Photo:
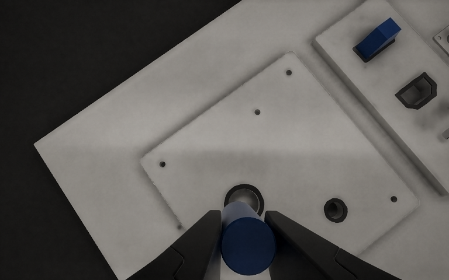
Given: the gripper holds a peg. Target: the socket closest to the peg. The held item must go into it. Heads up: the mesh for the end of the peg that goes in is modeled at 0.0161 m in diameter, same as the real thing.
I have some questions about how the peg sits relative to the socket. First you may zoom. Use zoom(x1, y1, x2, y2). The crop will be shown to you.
zoom(190, 170, 290, 270)
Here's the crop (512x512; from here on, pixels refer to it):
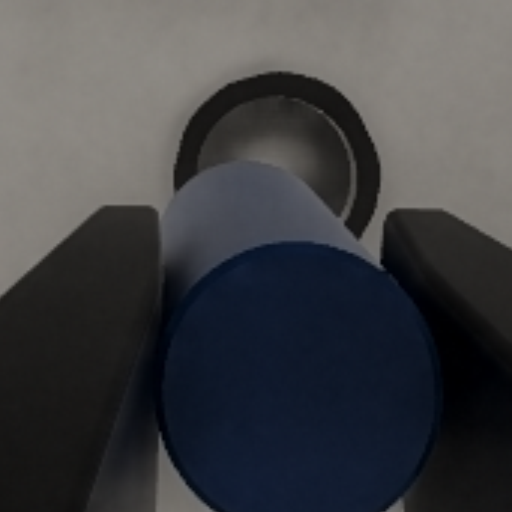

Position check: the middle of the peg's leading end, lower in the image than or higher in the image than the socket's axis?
lower

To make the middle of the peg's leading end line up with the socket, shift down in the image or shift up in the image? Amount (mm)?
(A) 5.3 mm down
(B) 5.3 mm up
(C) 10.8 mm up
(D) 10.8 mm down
B
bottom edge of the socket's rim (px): [277, 260]
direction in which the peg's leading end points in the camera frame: [-0.02, 0.11, 0.99]
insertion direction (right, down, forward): [0.03, 0.17, 0.98]
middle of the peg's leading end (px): [245, 253]

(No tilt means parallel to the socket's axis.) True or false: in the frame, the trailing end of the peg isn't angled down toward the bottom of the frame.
False

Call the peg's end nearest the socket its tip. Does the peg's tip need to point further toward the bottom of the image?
Yes
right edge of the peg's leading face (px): [337, 252]

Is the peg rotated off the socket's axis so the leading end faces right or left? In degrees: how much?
left, 2 deg

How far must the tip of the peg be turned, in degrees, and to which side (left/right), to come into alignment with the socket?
2 degrees, right
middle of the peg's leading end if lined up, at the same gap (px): [288, 191]

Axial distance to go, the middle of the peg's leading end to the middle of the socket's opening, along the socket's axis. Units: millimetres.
Can't tell exactly when looking along the axis: probably 15 to 33 mm. A side view would help.
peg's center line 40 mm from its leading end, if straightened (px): [257, 312]
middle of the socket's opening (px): [276, 177]
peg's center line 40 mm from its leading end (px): [286, 354]
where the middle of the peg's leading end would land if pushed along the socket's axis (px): [240, 228]
